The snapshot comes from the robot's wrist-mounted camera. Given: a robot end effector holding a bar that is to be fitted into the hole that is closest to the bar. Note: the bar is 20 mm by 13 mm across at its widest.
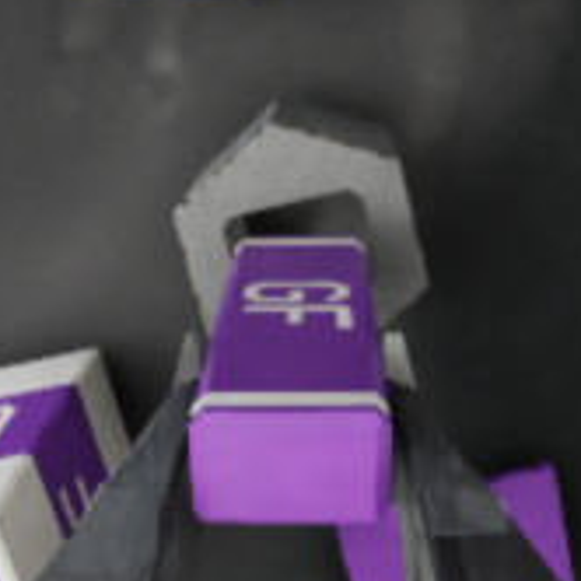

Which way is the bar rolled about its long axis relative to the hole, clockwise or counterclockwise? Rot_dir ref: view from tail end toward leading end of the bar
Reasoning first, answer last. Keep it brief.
Across its leading end, its midline runs from (238, 273) to (363, 272)
Matched to the hole, that would run from (240, 286) to (361, 258)
So it's rolled about 13° clockwise
=> Clockwise
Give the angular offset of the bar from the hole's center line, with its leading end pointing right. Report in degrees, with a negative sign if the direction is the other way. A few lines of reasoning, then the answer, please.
Leading end at (300, 272)
50 mm back along its center line: (293, 413)
If it were straight, that would be at (289, 395)
The difference has a component of 3.3 px right
At about 8.99 px/mm, that's 3.3 / 8.99 = 0.4 mm
Its tail end leans asin(0.4 / 50) = 0° that way
=> 0
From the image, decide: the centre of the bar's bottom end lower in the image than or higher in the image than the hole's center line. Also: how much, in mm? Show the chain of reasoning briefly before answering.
Leading end at (300, 272), hole at (301, 251)
Gap along the axis ≈ 12.5 mm
Pushed straight in, it lands at (302, 253)
Its miss has a component of 1.5 px down in the image
Scale that way ≈ 5.64 px/mm
Offset = 1.5 / 5.64 = 0.3 mm
=> Lower, 0.3 mm
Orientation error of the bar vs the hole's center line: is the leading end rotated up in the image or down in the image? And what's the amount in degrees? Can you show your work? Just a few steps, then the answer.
Leading end at (300, 272)
50 mm back along its center line: (293, 413)
If it were straight, that would be at (289, 395)
The difference has a component of 19.0 px down in the image
At about 8.19 px/mm, that's 19.0 / 8.19 = 2.3 mm
Its tail end leans asin(2.3 / 50) = 3° that way, so its leading end points up in the image
=> Up, 3°
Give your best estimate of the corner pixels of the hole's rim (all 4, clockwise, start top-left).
(219, 219), (359, 186), (382, 283), (245, 314)
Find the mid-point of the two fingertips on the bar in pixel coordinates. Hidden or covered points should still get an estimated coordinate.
(294, 422)
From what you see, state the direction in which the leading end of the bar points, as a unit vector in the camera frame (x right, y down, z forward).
[0.02, -0.25, 0.97]
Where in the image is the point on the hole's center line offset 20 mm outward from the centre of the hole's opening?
(298, 284)
